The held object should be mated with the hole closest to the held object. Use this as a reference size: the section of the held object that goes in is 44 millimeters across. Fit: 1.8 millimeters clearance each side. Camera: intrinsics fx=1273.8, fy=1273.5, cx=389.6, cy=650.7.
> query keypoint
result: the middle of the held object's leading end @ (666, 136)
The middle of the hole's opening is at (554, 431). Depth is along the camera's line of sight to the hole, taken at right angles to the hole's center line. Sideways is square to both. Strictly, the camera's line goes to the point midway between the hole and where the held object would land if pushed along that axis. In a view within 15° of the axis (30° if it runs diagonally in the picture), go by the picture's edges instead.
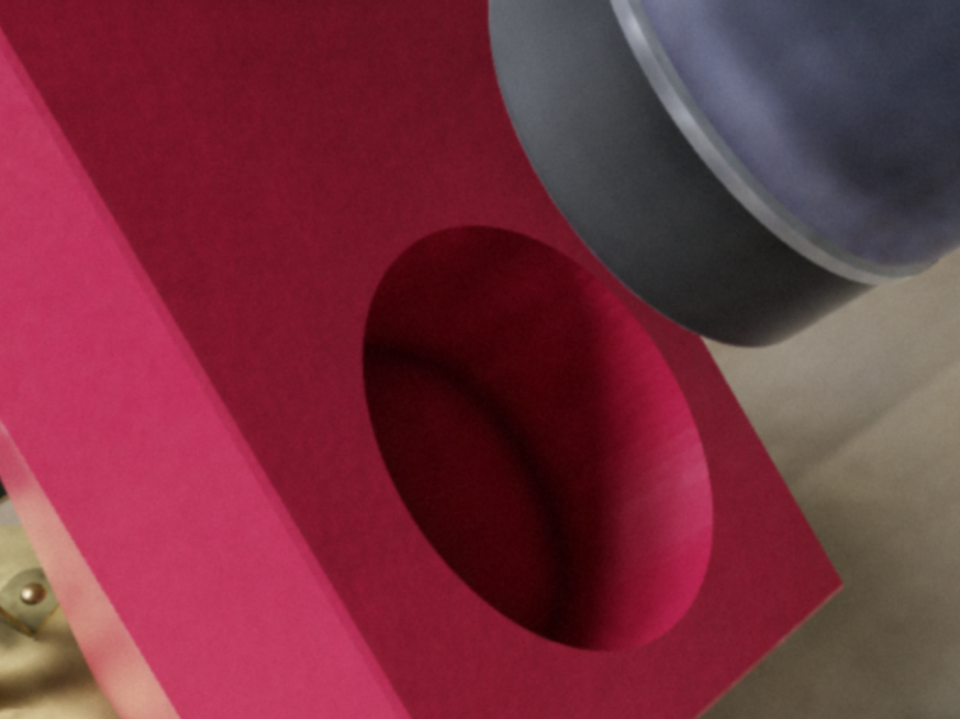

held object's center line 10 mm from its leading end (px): (754, 64)
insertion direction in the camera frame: [-0.57, 0.30, 0.77]
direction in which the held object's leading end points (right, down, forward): [-0.58, 0.30, 0.76]
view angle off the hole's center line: 51°
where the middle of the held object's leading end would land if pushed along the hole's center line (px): (490, 283)
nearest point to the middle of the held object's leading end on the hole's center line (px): (743, 307)
